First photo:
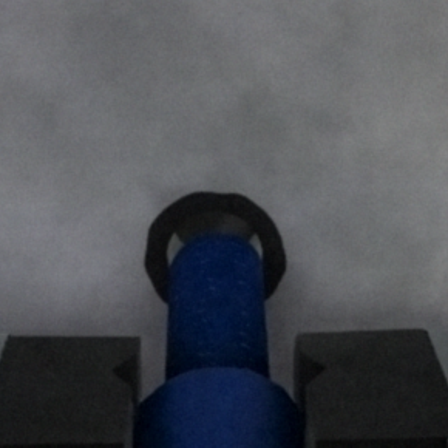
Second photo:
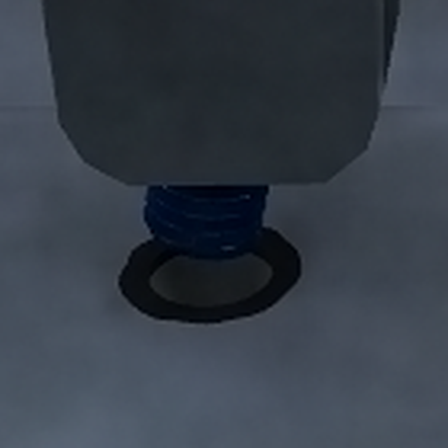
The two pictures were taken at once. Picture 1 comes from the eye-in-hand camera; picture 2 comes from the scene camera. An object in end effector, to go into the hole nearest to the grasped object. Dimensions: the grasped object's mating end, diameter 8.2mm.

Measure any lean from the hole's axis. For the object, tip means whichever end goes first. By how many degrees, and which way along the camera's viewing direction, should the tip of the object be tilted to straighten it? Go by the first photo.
11° away from the camera
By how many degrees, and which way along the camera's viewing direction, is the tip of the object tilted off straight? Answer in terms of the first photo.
11° toward the camera
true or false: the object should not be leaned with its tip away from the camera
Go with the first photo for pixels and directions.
false
